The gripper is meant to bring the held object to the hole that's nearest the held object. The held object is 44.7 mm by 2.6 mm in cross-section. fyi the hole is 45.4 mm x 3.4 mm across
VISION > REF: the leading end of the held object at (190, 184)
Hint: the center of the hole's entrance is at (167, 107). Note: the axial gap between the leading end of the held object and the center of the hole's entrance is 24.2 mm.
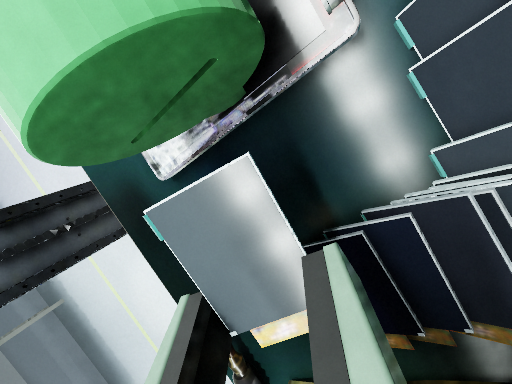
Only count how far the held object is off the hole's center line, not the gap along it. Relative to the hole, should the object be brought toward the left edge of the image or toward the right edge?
It should be brought toward the right edge.

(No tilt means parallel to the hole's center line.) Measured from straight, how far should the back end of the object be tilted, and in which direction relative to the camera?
6°, toward the camera

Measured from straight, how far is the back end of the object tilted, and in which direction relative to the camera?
6°, away from the camera

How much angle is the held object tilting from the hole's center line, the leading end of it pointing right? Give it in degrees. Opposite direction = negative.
0

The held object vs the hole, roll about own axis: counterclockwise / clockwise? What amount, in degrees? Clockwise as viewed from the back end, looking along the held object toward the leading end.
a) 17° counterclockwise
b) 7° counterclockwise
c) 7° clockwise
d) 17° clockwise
d

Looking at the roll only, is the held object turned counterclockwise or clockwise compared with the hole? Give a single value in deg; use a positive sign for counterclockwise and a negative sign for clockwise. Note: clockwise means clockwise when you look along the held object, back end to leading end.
-17

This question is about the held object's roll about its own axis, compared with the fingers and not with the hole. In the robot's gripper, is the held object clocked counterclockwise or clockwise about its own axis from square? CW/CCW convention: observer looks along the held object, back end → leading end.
Clockwise

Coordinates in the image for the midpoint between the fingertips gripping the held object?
(264, 287)

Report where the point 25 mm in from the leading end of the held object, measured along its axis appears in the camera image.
(229, 244)

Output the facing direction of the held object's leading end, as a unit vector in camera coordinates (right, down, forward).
[-0.50, -0.84, -0.21]

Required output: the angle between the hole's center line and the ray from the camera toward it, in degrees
70

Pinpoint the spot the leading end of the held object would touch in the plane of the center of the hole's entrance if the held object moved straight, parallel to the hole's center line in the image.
(148, 119)

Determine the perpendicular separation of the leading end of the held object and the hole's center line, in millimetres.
7.1
